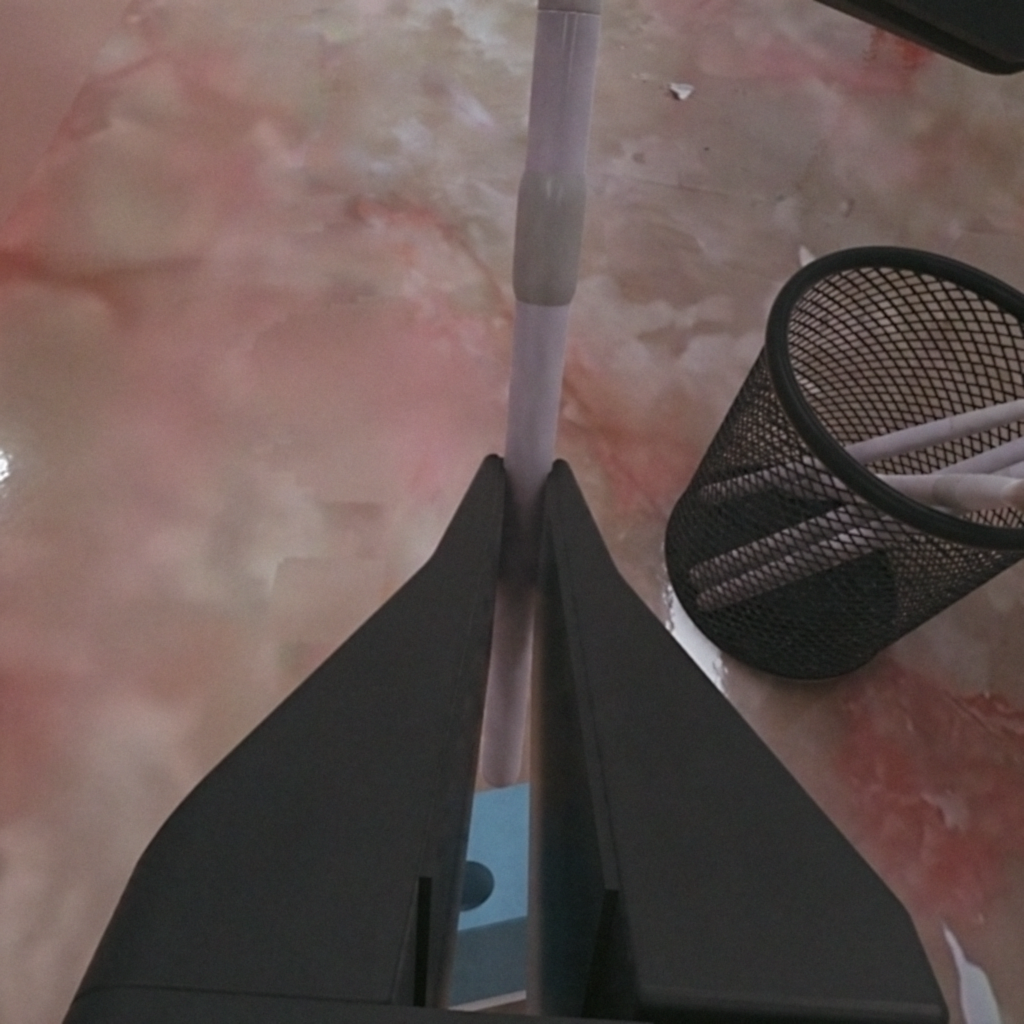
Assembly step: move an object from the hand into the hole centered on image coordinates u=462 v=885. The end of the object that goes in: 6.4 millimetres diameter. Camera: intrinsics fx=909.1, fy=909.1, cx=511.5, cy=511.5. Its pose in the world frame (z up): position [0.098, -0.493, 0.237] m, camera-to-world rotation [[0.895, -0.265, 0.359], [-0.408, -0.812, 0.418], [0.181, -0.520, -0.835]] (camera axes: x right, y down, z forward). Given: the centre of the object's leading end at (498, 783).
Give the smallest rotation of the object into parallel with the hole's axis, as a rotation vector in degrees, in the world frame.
[-5, -7, 5]

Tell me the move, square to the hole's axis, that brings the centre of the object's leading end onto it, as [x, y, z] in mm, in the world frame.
[-6.1, 7.0, -5.1]

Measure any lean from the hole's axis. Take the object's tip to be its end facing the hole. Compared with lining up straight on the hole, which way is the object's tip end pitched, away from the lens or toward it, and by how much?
Away from the lens, 2.1°

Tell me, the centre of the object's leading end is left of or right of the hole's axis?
right

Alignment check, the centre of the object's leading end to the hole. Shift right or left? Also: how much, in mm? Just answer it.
8.5 mm left

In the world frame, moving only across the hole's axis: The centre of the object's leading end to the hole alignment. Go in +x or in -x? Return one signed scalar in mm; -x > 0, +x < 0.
6.1

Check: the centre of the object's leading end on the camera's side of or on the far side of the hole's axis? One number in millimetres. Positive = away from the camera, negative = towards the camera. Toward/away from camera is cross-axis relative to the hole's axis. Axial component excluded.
-6.3

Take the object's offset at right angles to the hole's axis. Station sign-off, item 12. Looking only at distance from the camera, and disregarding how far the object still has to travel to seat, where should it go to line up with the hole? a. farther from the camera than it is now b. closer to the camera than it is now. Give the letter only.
a

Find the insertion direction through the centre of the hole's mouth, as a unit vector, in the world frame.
[0.00, -0.59, -0.81]

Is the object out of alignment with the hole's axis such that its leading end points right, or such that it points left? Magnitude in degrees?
9.6 degrees left

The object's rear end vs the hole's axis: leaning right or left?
right
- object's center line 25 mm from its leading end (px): (510, 656)
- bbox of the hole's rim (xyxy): [431, 860, 494, 911]
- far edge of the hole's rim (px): (460, 861)
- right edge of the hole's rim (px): (494, 879)
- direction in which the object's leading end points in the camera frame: [-0.08, 0.89, 0.44]
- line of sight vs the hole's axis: 42.8 degrees
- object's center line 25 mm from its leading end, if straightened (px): (481, 655)
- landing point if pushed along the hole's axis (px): (514, 905)
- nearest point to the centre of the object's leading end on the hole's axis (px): (443, 765)
